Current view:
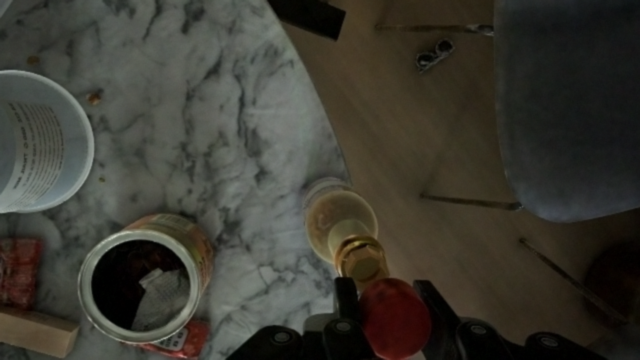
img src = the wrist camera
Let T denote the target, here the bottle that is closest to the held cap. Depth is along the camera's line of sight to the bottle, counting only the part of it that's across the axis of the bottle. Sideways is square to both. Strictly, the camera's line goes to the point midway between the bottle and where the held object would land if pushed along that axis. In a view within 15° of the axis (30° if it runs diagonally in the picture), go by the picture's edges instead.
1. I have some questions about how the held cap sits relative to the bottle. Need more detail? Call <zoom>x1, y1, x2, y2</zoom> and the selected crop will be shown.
<zoom>310, 200, 470, 360</zoom>
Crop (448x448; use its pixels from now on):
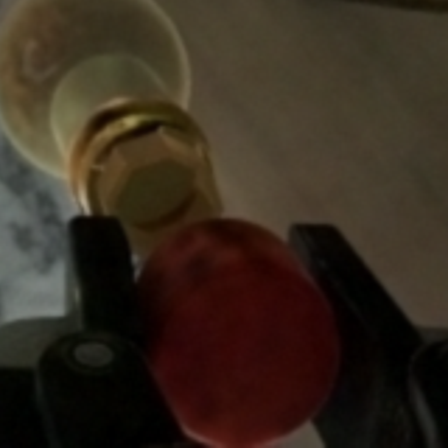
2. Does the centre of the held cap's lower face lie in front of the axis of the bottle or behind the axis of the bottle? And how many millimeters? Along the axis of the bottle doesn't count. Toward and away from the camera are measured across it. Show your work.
Leading end at (220, 305), bottle at (164, 207)
Gap along the axis ≈ 32.9 mm
Pushed straight on, it lands at (168, 216)
Its miss has a component of 10.3 px away from the viewer
Scale that way ≈ 5.84 px/mm
Offset = 10.3 / 5.84 = 1.8 mm
Final answer: 1.8 mm behind
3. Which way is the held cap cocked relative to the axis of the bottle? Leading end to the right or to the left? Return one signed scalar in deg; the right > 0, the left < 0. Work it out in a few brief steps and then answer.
Leading end at (220, 305)
10 mm back along its center line: (239, 343)
If it were straight, that would be at (240, 341)
The difference has a component of 1.6 px to the left
At about 8.04 px/mm, that's 1.6 / 8.04 = 0.2 mm
Its tail end leans asin(0.2 / 10) = 1° that way, so its leading end points to the right
Final answer: 1
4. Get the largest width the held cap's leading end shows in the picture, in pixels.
182
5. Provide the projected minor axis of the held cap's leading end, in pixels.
171
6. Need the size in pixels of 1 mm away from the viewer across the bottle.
5.9
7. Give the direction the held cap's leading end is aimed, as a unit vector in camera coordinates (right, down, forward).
[-0.07, -0.14, 0.99]
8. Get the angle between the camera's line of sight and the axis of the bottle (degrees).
23
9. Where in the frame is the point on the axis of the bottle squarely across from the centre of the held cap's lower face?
(214, 294)
